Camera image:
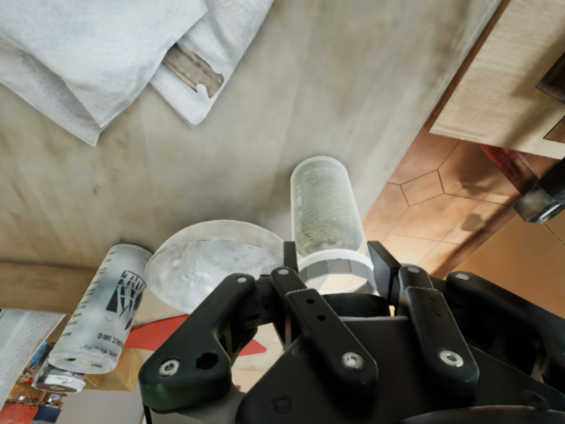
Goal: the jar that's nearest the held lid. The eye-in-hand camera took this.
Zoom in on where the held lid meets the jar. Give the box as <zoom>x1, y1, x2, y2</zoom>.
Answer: <zoom>290, 240, 430, 380</zoom>
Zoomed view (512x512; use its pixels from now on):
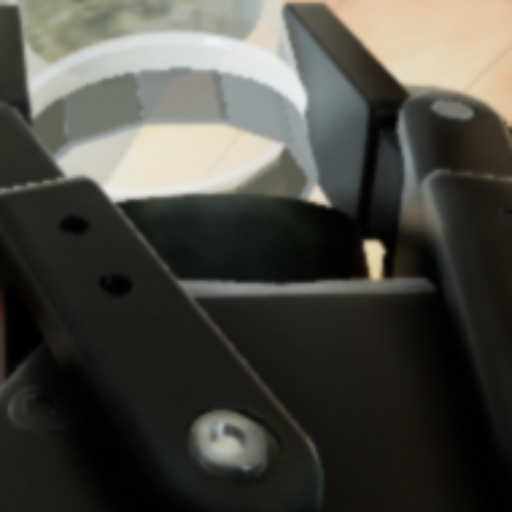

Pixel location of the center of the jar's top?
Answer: (166, 197)

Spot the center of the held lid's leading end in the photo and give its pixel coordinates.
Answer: (178, 244)

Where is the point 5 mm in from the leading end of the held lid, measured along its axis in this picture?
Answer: (183, 280)

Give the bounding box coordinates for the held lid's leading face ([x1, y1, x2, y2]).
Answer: [6, 192, 359, 282]

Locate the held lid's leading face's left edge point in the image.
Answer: (7, 254)

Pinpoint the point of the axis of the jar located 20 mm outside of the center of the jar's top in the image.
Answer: (186, 331)

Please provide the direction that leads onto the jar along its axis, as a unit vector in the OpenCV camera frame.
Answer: [0.00, -0.71, 0.71]

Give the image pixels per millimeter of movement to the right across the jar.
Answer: 6.7

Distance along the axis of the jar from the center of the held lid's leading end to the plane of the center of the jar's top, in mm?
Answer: 7.8 mm

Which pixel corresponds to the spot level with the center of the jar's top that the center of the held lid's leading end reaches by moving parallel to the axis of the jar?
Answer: (171, 195)

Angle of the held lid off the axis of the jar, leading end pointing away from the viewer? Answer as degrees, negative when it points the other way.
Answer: -12

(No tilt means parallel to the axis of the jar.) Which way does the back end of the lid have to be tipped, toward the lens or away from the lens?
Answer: Toward the lens

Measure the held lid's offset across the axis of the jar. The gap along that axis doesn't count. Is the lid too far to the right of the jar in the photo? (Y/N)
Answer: Y

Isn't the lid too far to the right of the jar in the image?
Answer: Yes

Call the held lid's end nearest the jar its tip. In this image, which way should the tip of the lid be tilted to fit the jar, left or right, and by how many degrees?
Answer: Left, 2 degrees
